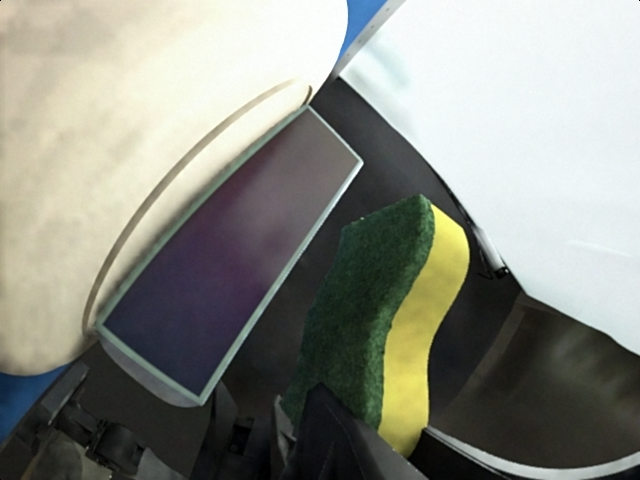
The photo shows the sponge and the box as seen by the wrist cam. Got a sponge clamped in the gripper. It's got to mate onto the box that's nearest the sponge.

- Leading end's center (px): [337, 317]
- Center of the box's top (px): [267, 270]
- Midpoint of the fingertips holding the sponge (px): [341, 391]
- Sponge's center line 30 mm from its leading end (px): [391, 337]
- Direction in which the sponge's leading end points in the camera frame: [-0.85, -0.44, -0.28]
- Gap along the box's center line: 0.0302 m
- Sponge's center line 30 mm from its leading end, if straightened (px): [381, 351]
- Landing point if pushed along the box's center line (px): [281, 270]
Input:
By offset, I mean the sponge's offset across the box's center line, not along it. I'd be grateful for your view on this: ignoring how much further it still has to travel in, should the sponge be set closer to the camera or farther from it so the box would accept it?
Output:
farther
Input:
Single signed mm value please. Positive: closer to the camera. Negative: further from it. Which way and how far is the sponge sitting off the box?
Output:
18.9
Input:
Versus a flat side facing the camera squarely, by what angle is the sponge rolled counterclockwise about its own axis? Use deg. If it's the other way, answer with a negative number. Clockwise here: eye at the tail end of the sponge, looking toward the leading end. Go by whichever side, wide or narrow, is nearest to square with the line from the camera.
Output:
-8
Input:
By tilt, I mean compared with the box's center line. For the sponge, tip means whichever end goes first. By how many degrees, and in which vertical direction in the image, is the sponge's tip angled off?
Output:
15° down
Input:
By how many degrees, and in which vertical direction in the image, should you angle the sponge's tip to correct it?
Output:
15° up
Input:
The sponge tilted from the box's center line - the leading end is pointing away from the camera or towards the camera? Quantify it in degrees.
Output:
Away, 2 degrees
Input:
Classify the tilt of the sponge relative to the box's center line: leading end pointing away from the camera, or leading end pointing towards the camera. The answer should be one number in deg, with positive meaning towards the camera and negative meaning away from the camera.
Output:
-2
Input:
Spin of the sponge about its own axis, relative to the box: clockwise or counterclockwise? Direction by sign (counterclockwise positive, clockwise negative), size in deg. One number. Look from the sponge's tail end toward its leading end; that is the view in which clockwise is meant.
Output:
+7
